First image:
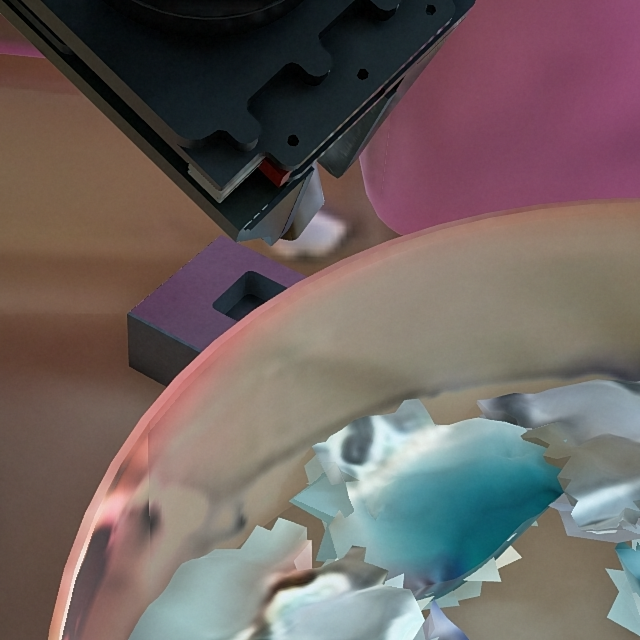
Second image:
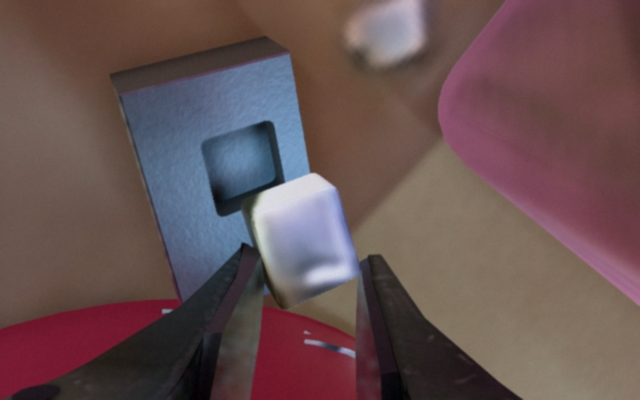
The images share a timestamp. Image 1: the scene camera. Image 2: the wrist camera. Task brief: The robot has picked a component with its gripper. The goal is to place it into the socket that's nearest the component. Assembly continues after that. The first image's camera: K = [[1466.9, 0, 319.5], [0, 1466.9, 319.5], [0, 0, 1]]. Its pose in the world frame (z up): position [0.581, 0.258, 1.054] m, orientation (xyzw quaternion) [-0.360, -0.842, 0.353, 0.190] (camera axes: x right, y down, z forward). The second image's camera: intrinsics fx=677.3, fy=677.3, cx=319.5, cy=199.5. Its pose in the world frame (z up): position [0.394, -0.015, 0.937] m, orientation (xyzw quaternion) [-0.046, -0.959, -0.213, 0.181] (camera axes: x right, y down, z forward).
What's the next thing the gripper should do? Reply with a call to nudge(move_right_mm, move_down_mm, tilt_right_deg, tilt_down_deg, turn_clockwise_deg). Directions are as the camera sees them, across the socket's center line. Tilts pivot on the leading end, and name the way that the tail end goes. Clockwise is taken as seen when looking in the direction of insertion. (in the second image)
nudge(-1.6, -2.5, 6, 12, 3)
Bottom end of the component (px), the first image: (277, 213)
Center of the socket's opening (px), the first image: (262, 304)
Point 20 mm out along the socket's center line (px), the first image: (264, 250)
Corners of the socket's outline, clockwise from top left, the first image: (207, 306), (249, 268), (315, 301), (274, 340)
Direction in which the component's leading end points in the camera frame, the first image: [0.16, 0.77, 0.62]
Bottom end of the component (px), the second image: (292, 230)
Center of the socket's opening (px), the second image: (245, 169)
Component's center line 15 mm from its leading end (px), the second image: (309, 248)
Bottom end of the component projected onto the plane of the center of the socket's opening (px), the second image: (251, 177)
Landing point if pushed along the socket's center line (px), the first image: (272, 305)
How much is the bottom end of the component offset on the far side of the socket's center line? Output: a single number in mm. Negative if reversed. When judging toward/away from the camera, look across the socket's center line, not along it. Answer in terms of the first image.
-1
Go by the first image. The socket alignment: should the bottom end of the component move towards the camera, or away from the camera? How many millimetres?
Away, 1 mm
